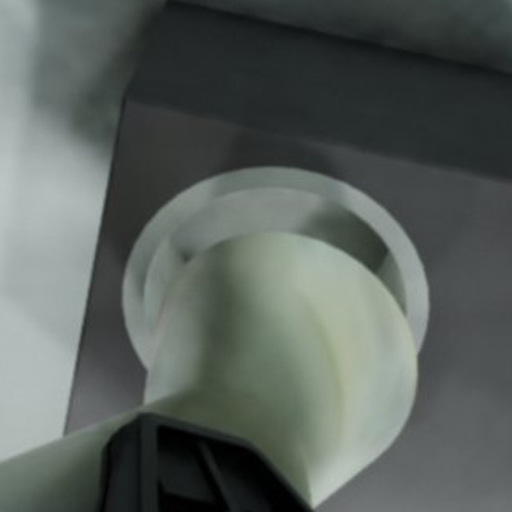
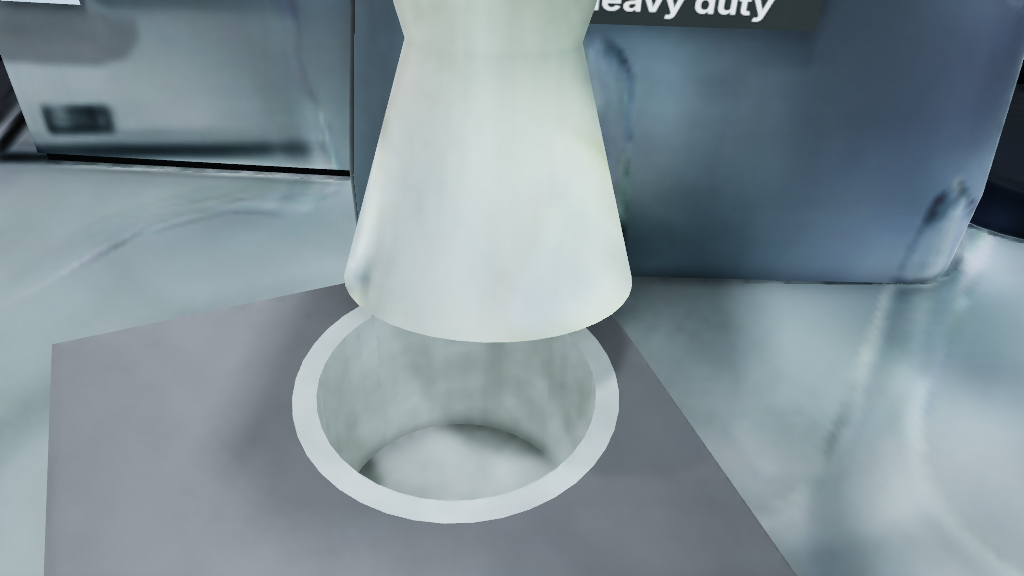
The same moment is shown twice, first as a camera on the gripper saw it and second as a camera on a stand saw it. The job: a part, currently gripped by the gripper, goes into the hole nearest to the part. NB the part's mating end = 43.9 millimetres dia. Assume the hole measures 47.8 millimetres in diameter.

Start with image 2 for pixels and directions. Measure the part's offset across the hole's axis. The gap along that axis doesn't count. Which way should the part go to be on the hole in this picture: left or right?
left
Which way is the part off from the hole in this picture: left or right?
right
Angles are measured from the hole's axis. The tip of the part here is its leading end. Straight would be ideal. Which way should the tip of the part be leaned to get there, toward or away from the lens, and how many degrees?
Away from the lens, 14°
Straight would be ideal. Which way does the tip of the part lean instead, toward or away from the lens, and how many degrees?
Toward the lens, 14°
